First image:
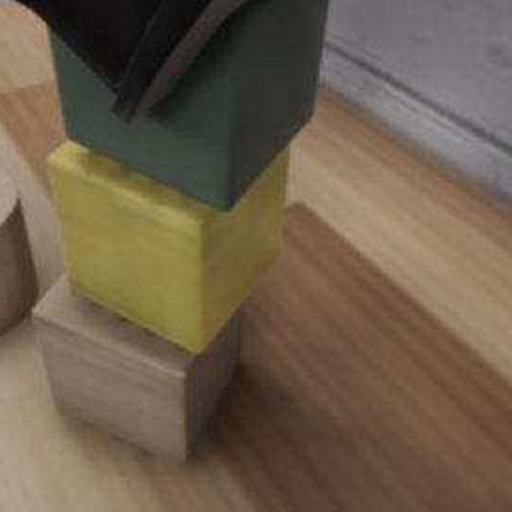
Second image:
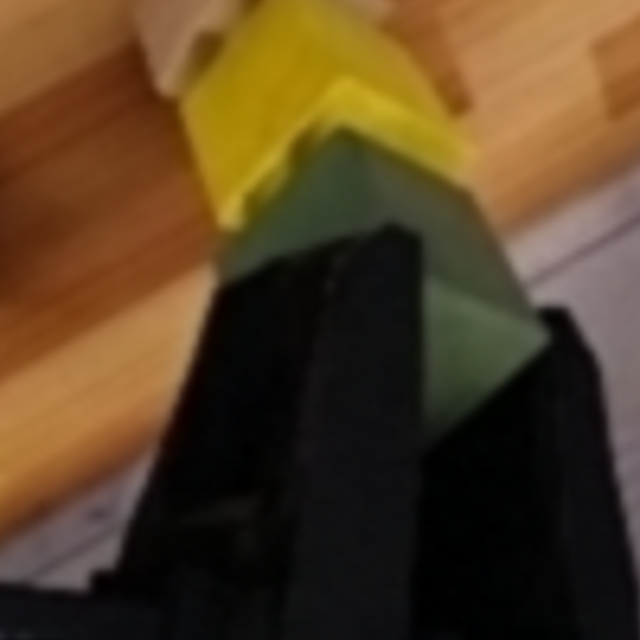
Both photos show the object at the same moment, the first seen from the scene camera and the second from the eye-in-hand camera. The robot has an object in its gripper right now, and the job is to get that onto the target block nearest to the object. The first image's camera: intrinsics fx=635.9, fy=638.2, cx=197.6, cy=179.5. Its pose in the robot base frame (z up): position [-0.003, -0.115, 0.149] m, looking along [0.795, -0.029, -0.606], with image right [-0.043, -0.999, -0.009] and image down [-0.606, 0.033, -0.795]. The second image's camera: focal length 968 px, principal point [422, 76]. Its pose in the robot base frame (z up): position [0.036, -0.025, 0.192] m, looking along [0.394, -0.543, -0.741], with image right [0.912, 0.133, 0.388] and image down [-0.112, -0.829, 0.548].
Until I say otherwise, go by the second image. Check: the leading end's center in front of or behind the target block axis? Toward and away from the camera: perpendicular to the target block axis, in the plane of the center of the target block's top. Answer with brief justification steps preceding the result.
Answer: The second image: leading end at [345, 224], target block at [353, 188]
The first image: leading end at [193, 125], target block at [172, 139]
Let g be the gap along the axis, d the offset away from the second image's camera, and s the offset to the right in the second image
s ≈ -3.3 mm
In the second image it looks 4.0 mm out along the axis: 0.71 g + 0.7 d + 0.01 s = 4.0
In the first image it looks 3.1 mm across the axis (right is positive): 0.91 d - 0.41 s = 3.1
Solving: g = 3.8 mm, d = 1.9 mm
Answer: Behind
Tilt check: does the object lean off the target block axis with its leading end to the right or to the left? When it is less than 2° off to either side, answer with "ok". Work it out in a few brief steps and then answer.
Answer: Leading end at [345, 224]
10 mm back along its center line: [364, 277]
If it were straight, that would be at [370, 274]
The difference has a component of 6.2 px to the left
At about 7.63 px/mm, that's 6.2 / 7.63 = 0.8 mm
Its back end leans asin(0.8 / 10) = 5° that way, so its leading end points to the right
Answer: Right
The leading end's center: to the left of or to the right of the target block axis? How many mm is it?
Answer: Left, 3.3 mm
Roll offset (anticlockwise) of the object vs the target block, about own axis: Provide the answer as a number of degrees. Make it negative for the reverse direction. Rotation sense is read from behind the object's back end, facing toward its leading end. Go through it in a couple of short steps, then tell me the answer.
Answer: Across its leading end, its midline runs from [281, 289] to [412, 156]
Matched to the target block, that would run from [282, 290] to [412, 155]
So it's rolled about 1° clockwise
Answer: -1
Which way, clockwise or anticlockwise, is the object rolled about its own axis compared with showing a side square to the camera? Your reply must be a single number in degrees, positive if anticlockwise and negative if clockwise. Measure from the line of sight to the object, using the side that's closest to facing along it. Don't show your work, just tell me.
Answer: 34
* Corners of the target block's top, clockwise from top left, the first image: [41, 155], [152, 79], [295, 124], [200, 222]
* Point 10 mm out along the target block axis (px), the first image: [170, 81]
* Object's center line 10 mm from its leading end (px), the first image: [193, 67]
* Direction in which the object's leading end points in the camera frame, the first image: [-0.02, 0.75, 0.67]
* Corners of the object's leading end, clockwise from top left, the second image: [342, 117], [475, 191], [348, 315], [206, 260]
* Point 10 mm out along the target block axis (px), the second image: [378, 235]
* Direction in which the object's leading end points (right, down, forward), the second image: [-0.31, -0.58, 0.76]
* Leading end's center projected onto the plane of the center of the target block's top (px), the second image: [336, 207]
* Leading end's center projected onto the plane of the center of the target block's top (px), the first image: [193, 146]
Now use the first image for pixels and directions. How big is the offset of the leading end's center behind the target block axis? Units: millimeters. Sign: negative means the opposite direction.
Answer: -2.1
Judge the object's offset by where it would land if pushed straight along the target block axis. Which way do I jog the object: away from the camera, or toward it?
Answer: away
